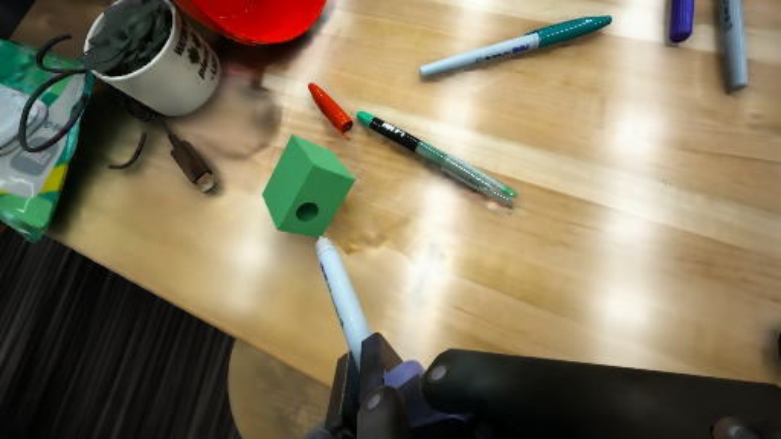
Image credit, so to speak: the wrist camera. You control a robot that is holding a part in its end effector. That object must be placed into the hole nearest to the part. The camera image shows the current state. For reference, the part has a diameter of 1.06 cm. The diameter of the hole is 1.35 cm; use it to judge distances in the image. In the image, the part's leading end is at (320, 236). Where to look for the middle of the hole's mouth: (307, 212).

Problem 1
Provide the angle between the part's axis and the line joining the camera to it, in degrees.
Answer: 41 degrees

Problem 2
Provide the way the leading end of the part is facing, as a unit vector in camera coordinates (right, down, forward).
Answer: [-0.39, -0.57, 0.72]

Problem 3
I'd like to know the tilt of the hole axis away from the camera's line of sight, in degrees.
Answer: 40 degrees

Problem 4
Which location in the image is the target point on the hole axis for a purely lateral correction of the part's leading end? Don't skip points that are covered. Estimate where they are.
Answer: (319, 233)

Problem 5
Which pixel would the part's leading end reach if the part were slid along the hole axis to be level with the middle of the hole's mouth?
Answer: (308, 214)

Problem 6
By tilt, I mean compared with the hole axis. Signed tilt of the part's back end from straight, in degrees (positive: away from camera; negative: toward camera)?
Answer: -4°

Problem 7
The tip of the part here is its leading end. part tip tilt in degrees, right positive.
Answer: 5

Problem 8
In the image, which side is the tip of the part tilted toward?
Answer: Right
